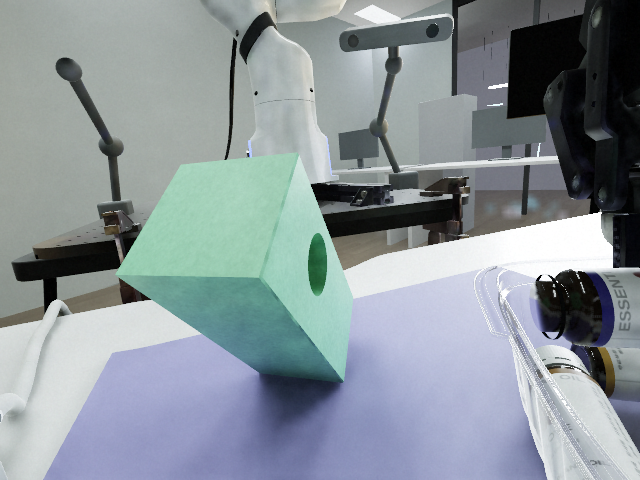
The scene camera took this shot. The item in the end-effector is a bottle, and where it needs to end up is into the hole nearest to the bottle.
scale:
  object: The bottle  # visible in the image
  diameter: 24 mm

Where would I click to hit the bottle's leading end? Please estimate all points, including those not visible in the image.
(539, 306)
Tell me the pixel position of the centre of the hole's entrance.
(318, 264)
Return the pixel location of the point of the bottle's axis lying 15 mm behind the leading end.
(593, 306)
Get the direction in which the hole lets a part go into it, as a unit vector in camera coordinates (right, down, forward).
[-0.95, 0.02, 0.30]
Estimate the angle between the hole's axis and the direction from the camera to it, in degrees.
72
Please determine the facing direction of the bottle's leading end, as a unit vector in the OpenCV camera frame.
[-0.97, 0.03, 0.23]
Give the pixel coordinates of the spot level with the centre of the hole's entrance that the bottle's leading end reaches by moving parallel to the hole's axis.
(317, 297)
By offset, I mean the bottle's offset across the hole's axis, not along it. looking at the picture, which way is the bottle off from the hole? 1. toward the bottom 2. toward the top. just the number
1
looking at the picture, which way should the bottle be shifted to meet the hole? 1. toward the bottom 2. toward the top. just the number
2
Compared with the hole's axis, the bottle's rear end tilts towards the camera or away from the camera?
away
